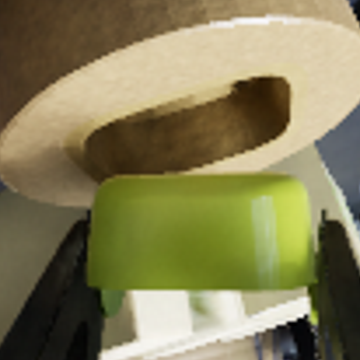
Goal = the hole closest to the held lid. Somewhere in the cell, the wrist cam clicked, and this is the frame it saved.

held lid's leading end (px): (206, 173)
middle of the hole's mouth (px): (196, 136)
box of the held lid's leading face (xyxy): [103, 169, 298, 177]
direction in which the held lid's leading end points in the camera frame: [-0.02, -0.98, 0.17]
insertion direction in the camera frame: [-0.28, -0.86, 0.43]
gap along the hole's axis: 10.5 mm
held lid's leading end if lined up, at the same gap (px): (208, 177)

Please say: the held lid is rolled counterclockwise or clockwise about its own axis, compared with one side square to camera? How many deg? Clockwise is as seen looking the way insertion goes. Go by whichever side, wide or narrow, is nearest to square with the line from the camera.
13° counterclockwise

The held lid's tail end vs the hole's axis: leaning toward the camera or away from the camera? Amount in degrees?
16° away

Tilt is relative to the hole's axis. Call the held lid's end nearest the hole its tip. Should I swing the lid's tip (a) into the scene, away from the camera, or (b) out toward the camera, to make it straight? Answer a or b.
a

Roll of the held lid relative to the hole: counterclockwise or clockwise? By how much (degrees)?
8° counterclockwise

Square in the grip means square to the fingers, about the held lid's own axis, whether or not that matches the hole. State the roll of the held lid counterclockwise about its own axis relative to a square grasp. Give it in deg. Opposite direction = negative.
+7

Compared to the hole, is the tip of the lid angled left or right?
Right.

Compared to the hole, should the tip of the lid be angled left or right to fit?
Left.
